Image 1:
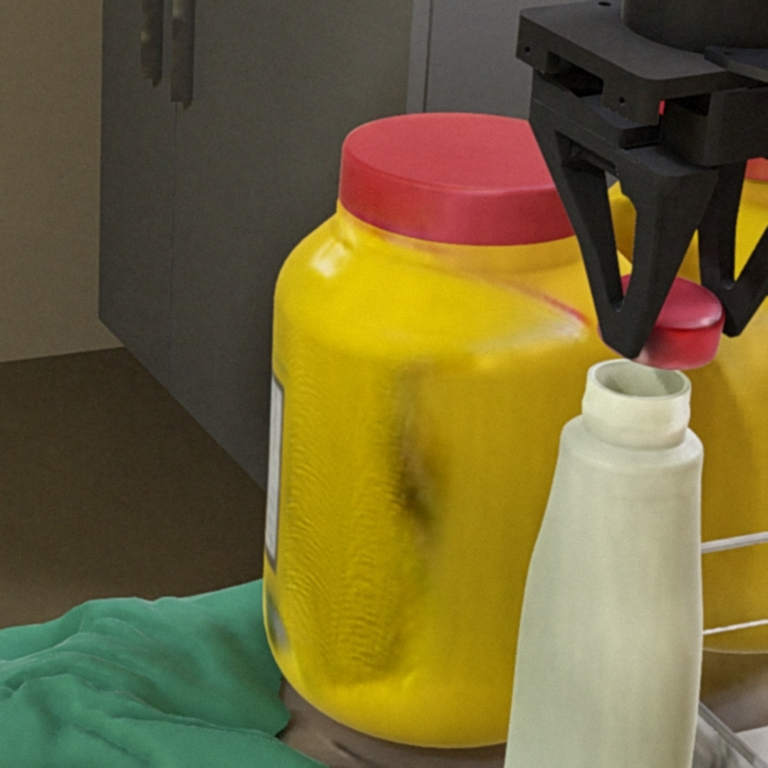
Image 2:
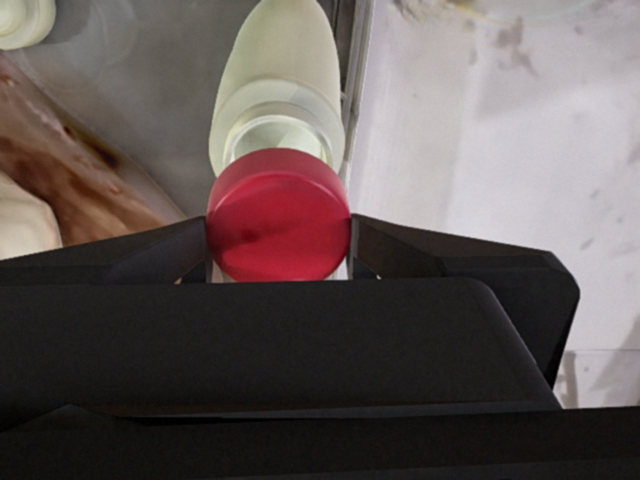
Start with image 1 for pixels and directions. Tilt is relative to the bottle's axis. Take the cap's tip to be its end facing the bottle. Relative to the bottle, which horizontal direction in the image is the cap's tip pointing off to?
Left
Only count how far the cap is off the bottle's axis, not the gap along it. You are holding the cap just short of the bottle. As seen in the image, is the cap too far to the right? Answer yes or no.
Yes
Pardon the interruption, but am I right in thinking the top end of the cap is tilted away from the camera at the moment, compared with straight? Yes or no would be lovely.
No
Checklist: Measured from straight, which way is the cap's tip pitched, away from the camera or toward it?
The tip is pitched 7° away from the camera.
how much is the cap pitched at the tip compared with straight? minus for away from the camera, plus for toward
-7°
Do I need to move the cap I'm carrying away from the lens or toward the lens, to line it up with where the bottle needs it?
I need to move it away from the lens.
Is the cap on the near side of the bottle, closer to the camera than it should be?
Yes
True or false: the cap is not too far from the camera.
True
